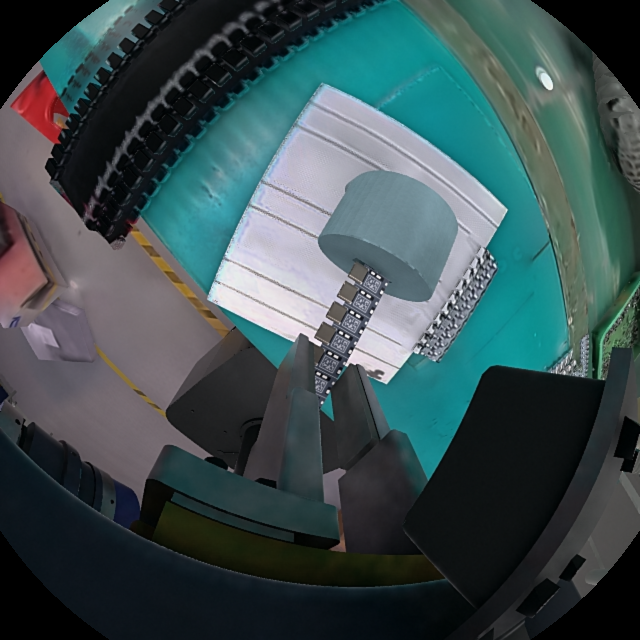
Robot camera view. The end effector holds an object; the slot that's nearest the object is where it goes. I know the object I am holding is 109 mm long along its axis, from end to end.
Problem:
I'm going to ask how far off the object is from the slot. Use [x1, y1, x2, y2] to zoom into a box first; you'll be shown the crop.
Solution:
[260, 160, 470, 370]
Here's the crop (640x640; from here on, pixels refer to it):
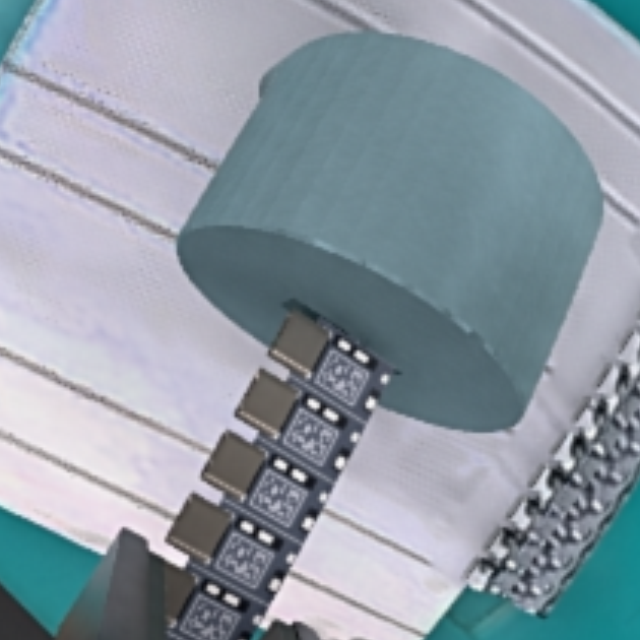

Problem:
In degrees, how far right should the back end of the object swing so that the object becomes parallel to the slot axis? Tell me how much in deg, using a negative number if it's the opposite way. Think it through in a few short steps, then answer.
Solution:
Leading end at (346, 335)
50 mm back along its center line: (199, 616)
If it were straight, that would be at (198, 615)
The difference has a component of 1.5 px right
At about 6.51 px/mm, that's 1.5 / 6.51 = 0.2 mm
Its back end leans asin(0.2 / 50) = 0° that way
Final answer: 0

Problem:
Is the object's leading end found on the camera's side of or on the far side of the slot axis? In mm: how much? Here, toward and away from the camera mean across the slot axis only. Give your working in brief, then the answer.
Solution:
Leading end at (346, 335), slot at (344, 338)
Gap along the axis ≈ 1.6 mm
Pushed straight in, it lands at (351, 327)
Its miss has a component of 12.8 px towards the camera
Scale that way ≈ 1.87 px/mm
Offset = 12.8 / 1.87 = 6.8 mm
Final answer: Camera's side, 6.8 mm

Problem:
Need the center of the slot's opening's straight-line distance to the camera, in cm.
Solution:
13.7 cm

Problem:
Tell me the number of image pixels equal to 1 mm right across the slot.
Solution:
5.9

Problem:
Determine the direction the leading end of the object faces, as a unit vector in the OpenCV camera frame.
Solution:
[0.47, -0.88, 0.06]

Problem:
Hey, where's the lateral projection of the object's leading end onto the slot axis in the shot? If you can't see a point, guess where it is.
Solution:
(340, 346)

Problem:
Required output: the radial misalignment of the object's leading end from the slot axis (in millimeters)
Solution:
6.8 mm
